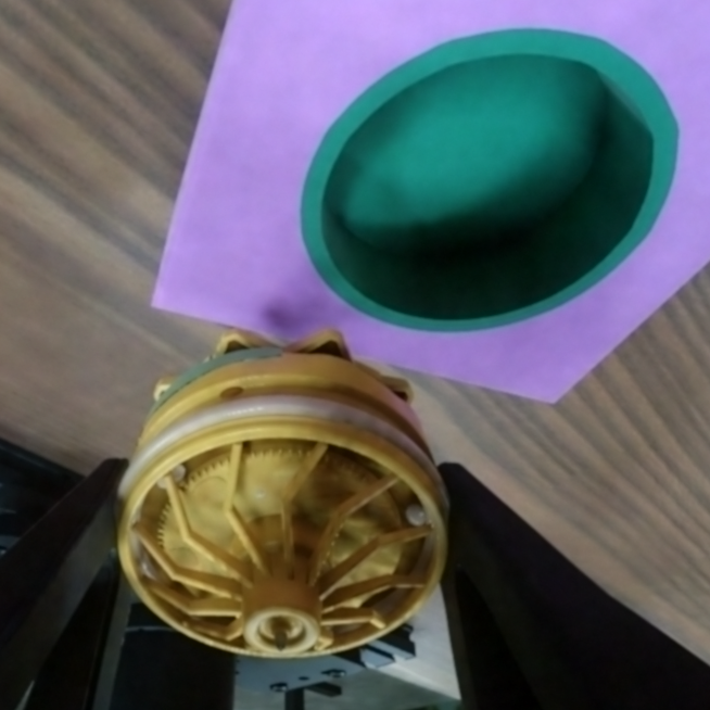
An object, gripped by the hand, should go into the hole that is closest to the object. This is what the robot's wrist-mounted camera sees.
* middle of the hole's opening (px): x=480, y=210
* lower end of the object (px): x=283, y=437
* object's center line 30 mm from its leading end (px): x=282, y=588
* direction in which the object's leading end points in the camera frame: [0.02, -0.43, 0.90]
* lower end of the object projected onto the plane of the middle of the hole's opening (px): x=283, y=342
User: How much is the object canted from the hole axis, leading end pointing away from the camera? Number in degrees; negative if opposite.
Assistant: 15
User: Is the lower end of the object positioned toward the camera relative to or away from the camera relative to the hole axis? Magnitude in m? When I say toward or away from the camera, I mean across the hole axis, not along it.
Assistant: away, 0.0267 m
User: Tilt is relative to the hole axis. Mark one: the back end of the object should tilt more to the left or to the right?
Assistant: left
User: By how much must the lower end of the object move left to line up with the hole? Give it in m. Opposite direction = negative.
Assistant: -0.0404
